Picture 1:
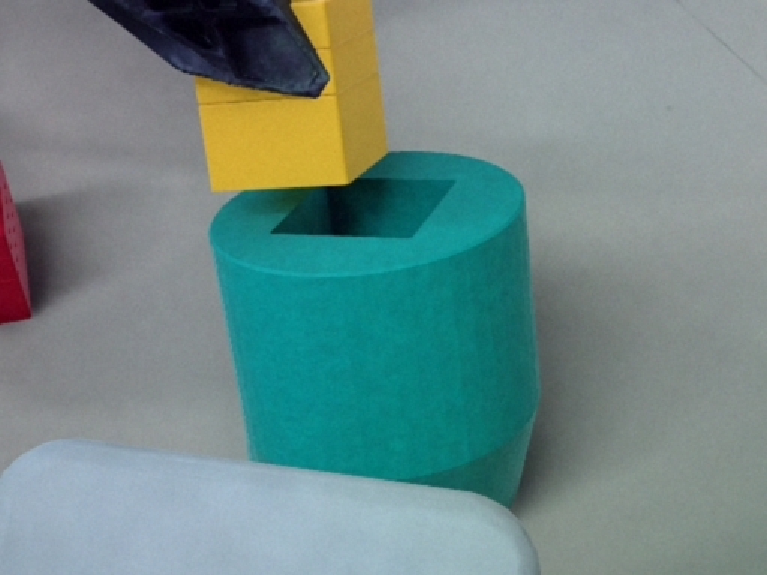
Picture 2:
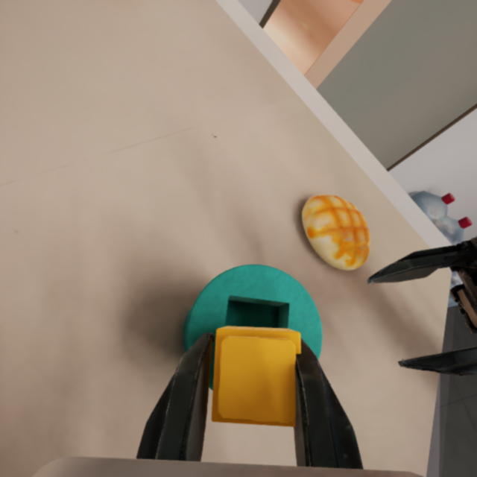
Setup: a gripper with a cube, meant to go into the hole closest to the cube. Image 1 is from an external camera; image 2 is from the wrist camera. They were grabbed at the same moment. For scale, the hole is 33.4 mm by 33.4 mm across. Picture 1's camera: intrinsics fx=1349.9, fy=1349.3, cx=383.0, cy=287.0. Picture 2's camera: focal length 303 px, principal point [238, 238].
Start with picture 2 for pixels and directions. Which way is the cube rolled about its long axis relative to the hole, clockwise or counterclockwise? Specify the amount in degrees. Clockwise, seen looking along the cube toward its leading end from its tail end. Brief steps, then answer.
Across its leading end, its midline runs from [224, 359] to [289, 362]
Matched to the hole, that would run from [224, 356] to [289, 365]
So it's rolled about 5° counterclockwise
Answer: 5° counterclockwise
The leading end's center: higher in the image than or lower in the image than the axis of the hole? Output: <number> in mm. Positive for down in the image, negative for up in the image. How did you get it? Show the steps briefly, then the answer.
Leading end at [256, 361], hole at [256, 331]
Gap along the axis ≈ 8.3 mm
Pushed straight in, it lands at [254, 359]
Its miss has a component of 28.6 px down in the image
Scale that way ≈ 2.05 px/mm
Offset = 28.6 / 2.05 = 14.0 mm
Answer: 14.0
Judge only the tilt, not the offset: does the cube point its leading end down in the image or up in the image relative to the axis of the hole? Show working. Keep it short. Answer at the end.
Leading end at [256, 361]
30 mm back along its center line: [257, 371]
If it were straight, that would be at [267, 369]
The difference has a component of 2.9 px down in the image
At about 2.78 px/mm, that's 2.9 / 2.78 = 1.0 mm
Its tail end leans asin(1.0 / 30) = 2° that way, so its leading end points up in the image
Answer: Up
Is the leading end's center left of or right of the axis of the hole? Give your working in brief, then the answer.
Leading end at [256, 361], hole at [256, 331]
Gap along the axis ≈ 8.3 mm
Pushed straight in, it lands at [254, 359]
Its miss has a component of 2.2 px left
Scale that way ≈ 1.91 px/mm
Offset = 2.2 / 1.91 = 1.2 mm
Answer: Left
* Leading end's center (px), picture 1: [302, 171]
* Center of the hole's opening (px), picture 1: [365, 206]
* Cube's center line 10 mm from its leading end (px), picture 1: [296, 127]
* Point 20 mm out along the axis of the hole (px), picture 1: [354, 121]
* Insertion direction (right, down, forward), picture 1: [0.12, 0.90, 0.42]
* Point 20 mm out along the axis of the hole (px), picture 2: [262, 331]
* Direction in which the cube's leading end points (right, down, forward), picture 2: [0.06, 0.25, 0.97]
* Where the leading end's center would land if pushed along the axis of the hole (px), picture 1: [307, 205]
